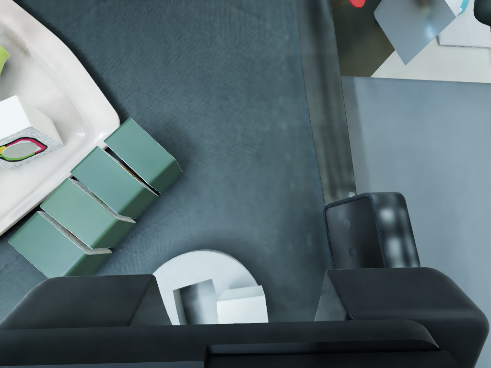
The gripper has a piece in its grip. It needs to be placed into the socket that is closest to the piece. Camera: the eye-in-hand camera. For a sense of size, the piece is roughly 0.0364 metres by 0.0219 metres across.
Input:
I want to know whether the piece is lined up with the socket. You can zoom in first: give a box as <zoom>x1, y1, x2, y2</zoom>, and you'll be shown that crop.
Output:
<zoom>100, 118, 350, 368</zoom>
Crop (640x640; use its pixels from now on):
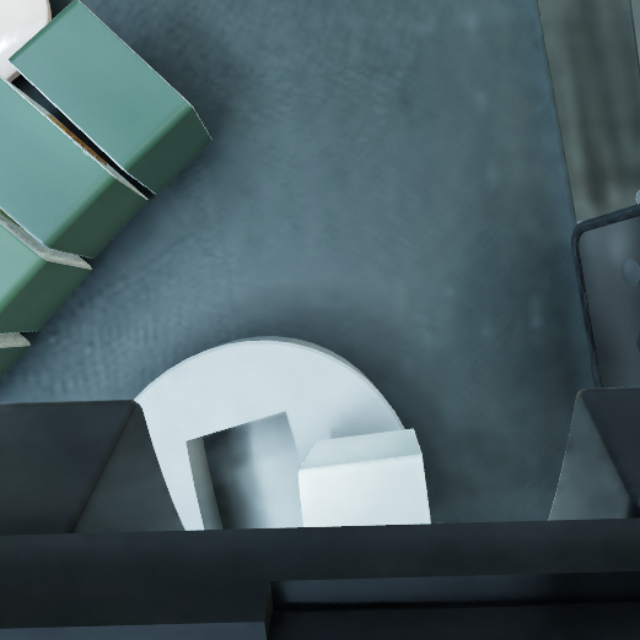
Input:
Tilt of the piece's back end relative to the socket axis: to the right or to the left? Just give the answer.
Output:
Left
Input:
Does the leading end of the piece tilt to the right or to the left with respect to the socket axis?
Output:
Right
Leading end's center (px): x=375, y=524
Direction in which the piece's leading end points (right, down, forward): [0.01, 0.21, 0.98]
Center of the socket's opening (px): x=257, y=513
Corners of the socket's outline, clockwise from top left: x=183, y=441, x=287, y=410, x=332, y=586, x=225, y=621
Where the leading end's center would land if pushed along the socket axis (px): x=372, y=515
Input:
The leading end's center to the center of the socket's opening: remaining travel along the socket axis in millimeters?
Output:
Unclear when looking along the axis: about 0 to 14 mm. A side view would settle it.
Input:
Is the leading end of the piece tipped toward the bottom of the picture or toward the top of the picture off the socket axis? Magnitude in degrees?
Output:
2° down
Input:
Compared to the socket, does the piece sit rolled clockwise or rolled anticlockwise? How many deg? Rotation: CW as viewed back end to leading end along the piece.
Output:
9° clockwise
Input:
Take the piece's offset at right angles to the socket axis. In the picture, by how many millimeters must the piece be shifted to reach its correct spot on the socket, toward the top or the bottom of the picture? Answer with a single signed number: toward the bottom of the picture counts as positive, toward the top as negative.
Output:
-0.9 mm
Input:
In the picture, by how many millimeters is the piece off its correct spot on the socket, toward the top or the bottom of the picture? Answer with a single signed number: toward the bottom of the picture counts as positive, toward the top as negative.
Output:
+0.9 mm
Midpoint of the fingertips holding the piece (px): x=374, y=543
